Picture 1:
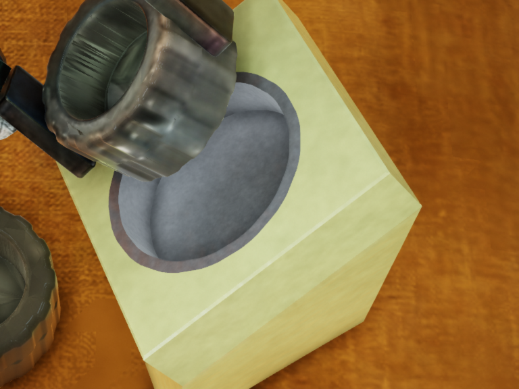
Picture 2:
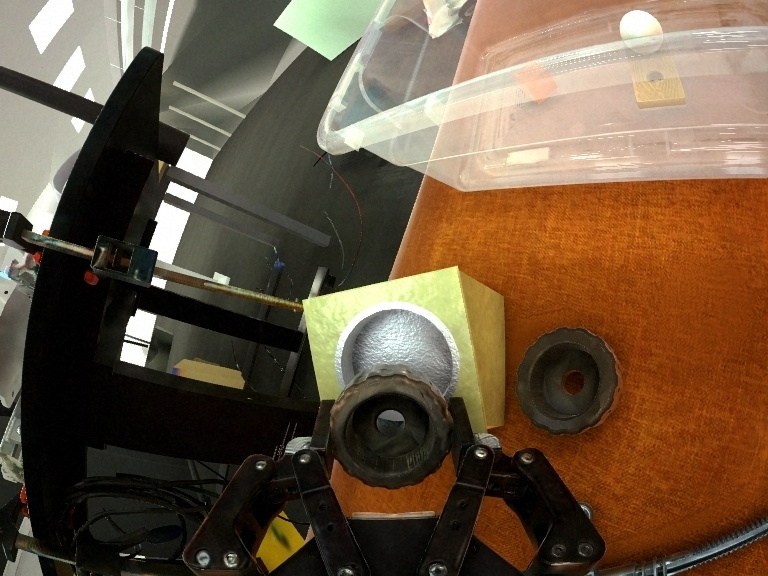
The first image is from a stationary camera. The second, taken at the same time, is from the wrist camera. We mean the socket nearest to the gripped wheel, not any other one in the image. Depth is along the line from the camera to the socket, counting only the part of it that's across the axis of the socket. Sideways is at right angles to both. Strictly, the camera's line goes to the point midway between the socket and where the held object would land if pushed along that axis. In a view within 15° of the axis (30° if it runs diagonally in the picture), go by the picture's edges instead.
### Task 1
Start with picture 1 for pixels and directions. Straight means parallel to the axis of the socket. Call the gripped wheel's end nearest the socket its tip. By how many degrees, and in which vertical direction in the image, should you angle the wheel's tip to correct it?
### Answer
11° down
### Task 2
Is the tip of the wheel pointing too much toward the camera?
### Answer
Yes
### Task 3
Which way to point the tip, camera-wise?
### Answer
Away from the camera.
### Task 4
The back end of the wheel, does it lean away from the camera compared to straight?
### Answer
Yes
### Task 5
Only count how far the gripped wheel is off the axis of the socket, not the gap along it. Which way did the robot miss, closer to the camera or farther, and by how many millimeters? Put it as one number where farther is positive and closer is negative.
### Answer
+24 mm
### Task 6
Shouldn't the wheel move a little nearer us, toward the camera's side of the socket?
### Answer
Yes
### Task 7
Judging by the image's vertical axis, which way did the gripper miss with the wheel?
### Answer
Up
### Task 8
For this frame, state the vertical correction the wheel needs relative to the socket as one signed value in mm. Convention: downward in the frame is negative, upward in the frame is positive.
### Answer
-11 mm
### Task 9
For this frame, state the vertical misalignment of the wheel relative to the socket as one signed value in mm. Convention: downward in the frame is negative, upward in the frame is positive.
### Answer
+11 mm
